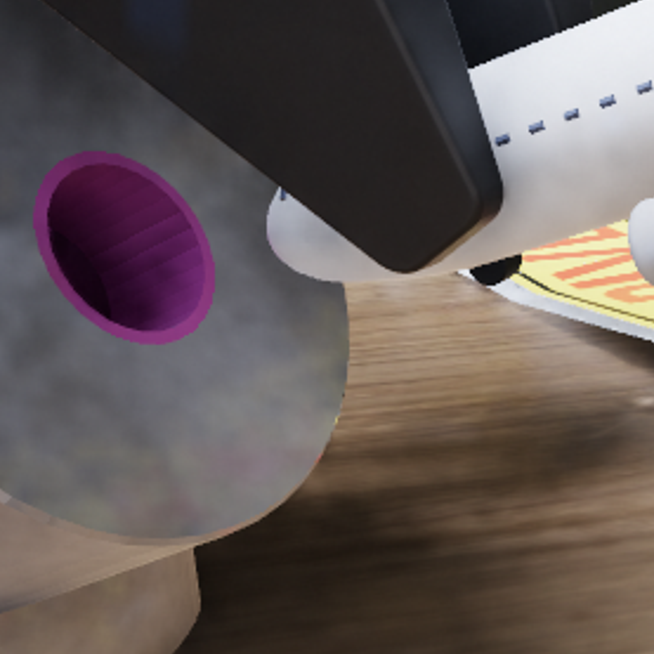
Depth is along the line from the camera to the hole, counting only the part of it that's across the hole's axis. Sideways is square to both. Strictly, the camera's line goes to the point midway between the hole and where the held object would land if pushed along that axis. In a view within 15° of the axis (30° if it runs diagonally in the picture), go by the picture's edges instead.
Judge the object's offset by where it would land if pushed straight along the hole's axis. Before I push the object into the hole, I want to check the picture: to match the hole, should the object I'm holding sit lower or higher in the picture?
higher
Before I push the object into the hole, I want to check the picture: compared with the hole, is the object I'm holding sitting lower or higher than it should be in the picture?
lower
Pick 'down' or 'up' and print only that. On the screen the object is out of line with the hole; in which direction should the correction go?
up
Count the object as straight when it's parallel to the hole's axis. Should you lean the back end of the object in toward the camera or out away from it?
away
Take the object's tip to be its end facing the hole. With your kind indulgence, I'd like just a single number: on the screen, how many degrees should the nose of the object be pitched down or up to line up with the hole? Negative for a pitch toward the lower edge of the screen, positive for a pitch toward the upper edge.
-5°
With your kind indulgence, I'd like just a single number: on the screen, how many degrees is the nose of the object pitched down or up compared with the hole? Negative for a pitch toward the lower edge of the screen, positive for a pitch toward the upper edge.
+5°
